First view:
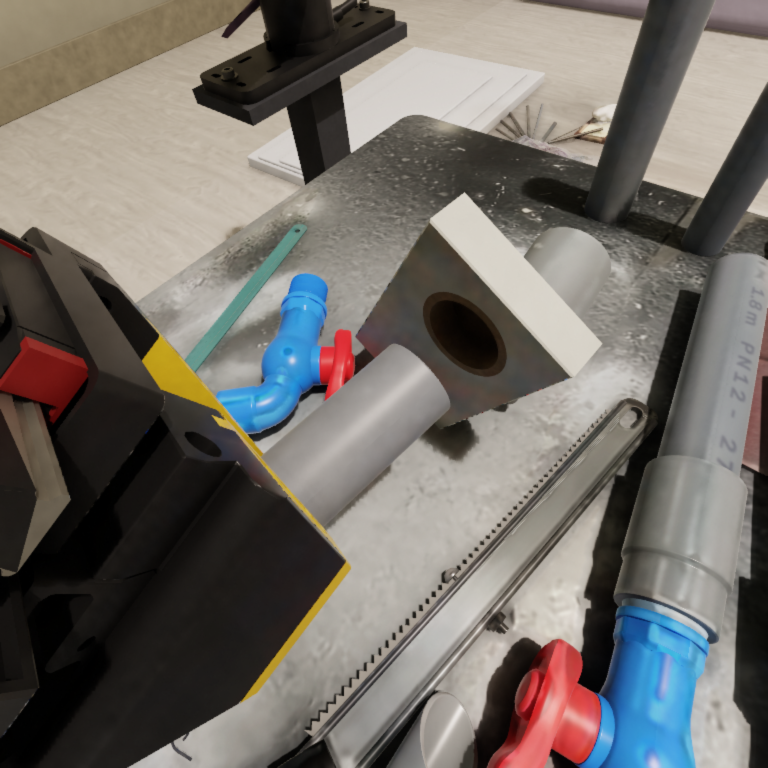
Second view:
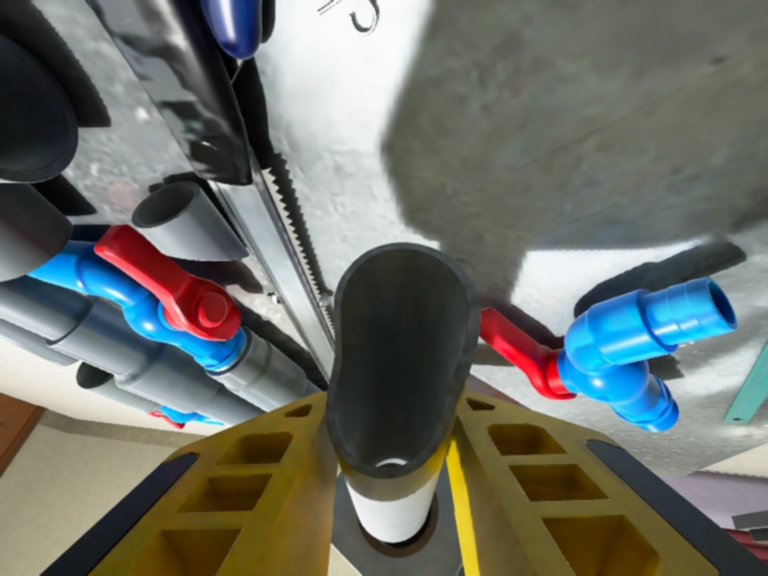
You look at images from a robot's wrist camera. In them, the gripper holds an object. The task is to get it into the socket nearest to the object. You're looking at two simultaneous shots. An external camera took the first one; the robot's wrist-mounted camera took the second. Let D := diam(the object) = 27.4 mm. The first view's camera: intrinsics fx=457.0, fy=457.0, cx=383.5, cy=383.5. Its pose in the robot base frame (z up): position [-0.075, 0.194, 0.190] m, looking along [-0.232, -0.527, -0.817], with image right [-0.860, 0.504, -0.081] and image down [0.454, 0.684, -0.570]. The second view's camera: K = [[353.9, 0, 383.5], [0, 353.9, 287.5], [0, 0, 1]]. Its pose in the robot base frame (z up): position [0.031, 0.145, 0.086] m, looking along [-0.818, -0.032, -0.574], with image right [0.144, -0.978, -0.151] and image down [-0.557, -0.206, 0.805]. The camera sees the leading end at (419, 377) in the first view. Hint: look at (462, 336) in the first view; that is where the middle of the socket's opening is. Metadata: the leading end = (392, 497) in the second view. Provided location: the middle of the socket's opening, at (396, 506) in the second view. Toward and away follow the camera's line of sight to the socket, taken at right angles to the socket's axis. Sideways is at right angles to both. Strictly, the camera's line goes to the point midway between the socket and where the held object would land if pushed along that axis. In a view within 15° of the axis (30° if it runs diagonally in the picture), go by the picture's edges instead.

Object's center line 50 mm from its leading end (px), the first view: (297, 486)
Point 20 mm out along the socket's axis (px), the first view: (423, 373)
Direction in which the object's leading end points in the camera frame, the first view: [0.73, -0.64, 0.22]
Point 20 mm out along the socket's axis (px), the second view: (391, 500)
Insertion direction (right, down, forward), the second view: [0.14, 0.59, 0.79]
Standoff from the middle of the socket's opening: 21.3 mm
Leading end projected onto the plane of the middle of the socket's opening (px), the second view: (398, 503)
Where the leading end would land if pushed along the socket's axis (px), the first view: (461, 337)
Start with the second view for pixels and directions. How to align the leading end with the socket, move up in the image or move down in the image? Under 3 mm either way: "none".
none
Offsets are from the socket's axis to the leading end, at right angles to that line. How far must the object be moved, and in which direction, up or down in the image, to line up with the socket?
0.9 mm down
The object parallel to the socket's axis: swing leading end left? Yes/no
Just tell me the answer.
No
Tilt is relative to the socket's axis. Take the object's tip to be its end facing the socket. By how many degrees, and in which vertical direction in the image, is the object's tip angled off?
7° down
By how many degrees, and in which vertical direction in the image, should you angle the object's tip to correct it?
7° up
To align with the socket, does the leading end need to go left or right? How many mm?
Left, 0.6 mm
